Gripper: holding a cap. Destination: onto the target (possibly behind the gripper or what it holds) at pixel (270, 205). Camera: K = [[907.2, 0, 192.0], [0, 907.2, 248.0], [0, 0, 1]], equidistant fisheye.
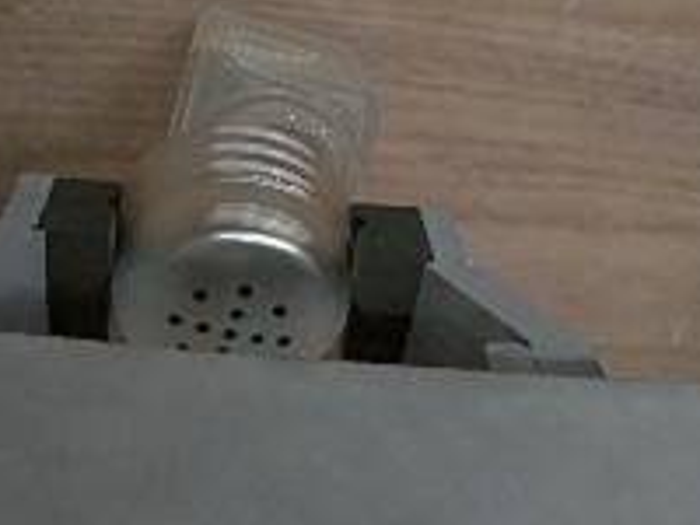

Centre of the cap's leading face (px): (233, 219)
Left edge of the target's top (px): (170, 207)
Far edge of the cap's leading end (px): (237, 301)
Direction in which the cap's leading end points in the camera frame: [0.06, -0.66, 0.75]
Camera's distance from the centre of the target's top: 13.8 cm
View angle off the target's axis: 17°
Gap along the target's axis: 9.3 mm
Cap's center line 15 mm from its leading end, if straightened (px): (232, 254)
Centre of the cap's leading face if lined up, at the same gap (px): (271, 223)
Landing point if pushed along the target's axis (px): (234, 201)
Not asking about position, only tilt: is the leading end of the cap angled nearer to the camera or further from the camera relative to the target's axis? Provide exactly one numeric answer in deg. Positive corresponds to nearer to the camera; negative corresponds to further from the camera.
22
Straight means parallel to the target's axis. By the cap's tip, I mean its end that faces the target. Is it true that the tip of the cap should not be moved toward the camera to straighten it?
Yes
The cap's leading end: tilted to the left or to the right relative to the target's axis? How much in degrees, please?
1° right
